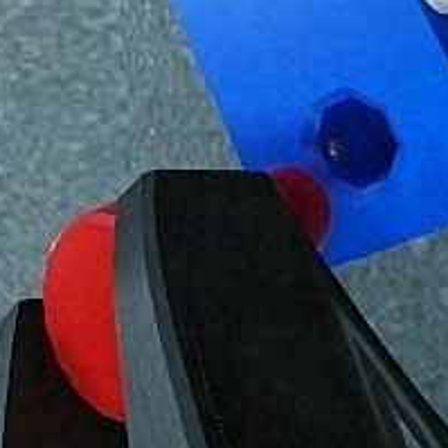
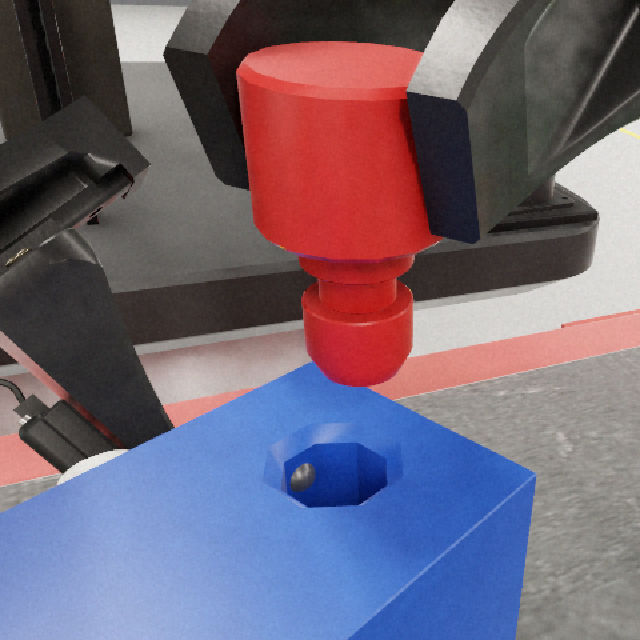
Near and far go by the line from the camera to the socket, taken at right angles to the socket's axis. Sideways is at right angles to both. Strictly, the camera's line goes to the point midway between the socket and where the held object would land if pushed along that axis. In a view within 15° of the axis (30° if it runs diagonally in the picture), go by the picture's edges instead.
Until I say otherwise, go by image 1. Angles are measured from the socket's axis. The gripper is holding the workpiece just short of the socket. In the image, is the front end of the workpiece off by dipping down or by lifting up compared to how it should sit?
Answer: down
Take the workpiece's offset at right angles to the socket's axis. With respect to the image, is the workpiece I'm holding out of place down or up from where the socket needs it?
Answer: down
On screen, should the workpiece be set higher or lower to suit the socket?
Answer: higher
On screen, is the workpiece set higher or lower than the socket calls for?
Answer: lower
